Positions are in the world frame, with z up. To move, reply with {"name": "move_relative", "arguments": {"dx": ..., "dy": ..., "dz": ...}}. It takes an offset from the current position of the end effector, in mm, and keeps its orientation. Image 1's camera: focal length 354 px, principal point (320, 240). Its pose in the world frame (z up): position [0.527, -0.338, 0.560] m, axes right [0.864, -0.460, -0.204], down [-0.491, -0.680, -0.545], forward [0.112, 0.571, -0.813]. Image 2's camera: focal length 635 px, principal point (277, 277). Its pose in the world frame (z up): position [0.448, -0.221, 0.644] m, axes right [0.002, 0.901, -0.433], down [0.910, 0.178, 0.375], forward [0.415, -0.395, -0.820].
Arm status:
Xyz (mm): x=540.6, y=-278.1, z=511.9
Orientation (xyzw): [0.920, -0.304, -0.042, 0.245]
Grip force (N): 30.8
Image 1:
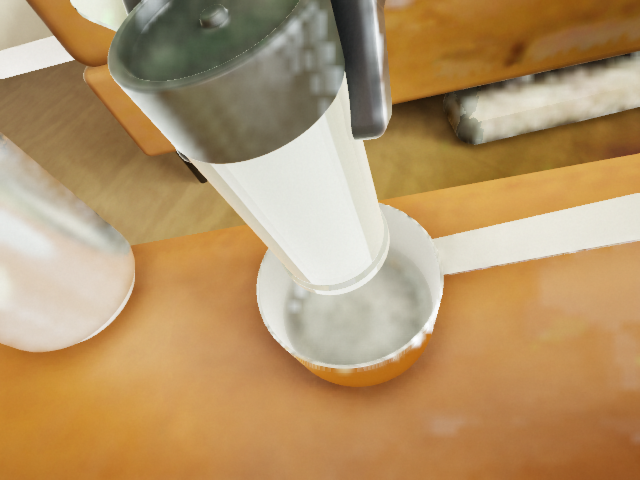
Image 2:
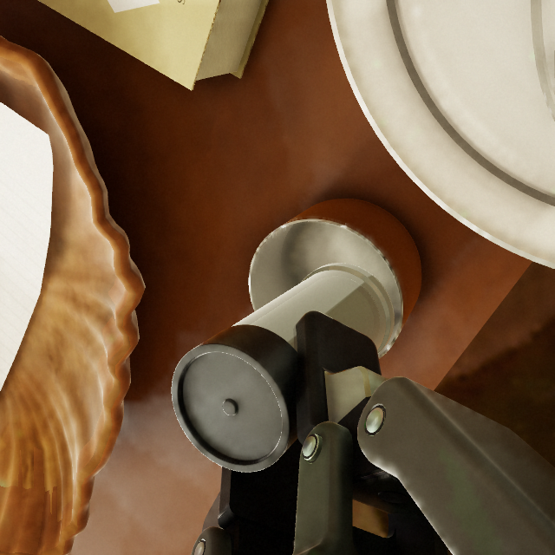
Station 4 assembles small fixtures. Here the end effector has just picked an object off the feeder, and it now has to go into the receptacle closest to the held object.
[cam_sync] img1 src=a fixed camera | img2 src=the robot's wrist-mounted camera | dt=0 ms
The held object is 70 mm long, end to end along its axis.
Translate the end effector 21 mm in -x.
{"name": "move_relative", "arguments": {"dx": -21.0, "dy": 0.0, "dz": 0.0}}
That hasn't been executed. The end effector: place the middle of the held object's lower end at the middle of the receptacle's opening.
{"name": "move_relative", "arguments": {"dx": -1.8, "dy": -9.1, "dz": -2.6}}
